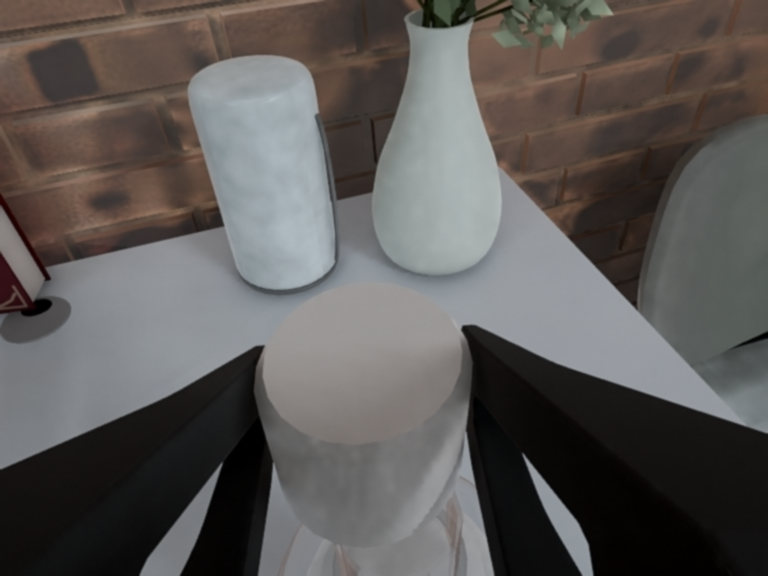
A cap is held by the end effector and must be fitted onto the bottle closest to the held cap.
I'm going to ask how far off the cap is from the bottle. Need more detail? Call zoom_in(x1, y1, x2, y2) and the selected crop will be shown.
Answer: zoom_in(120, 186, 510, 576)
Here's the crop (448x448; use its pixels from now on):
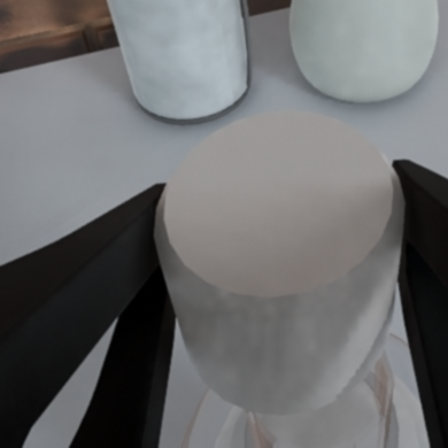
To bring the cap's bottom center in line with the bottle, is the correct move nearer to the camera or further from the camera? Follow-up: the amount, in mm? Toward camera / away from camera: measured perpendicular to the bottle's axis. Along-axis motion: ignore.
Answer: further, 3.3 mm
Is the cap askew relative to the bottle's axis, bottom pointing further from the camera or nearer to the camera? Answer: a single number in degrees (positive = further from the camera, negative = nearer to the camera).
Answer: 1
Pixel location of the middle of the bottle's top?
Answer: (316, 376)
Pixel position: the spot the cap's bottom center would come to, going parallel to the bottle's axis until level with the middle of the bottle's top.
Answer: (299, 394)
